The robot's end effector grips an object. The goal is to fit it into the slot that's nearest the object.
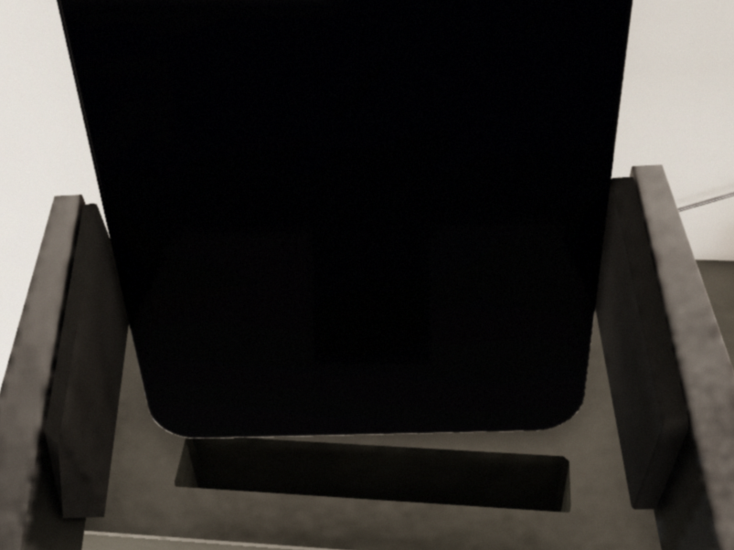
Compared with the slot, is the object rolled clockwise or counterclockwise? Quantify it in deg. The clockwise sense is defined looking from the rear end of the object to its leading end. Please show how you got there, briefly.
Across its leading end, its midline runs from [175, 417] to [558, 408]
Matched to the slot, that would run from [178, 404] to [560, 422]
So it's rolled about 6° counterclockwise
Answer: 6° counterclockwise

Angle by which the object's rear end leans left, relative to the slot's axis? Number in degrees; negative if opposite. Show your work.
Leading end at [363, 413]
50 mm back along its center line: [350, 163]
If it were straight, that would be at [348, 190]
The difference has a component of 3.4 px right
At about 6.99 px/mm, that's 3.4 / 6.99 = 0.5 mm
Its rear end leans asin(0.5 / 50) = 1° that way, so its leading end points left
Answer: -1

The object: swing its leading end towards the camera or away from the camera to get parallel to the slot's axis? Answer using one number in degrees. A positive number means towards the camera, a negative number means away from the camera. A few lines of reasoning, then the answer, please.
If it were straight, the object would be seen about 39° from end-on
It's seen about 47° from end-on
Its rear end leans 47 - 39 = 8° away from the camera, so its leading end points towards the camera
Answer: -8

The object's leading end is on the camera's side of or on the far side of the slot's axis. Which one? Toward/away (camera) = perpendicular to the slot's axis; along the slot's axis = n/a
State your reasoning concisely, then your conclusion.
Leading end at [363, 413], slot at [369, 471]
Gap along the axis ≈ 20.0 mm
Pushed straight in, it lands at [368, 480]
Its miss has a component of 8.6 px towards the camera
Scale that way ≈ 4.33 px/mm
Offset = 8.6 / 4.33 = 2.0 mm
Answer: camera's side
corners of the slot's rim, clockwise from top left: [186, 434], [569, 456], [571, 512], [173, 486]
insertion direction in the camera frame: [0.10, 0.68, 0.73]
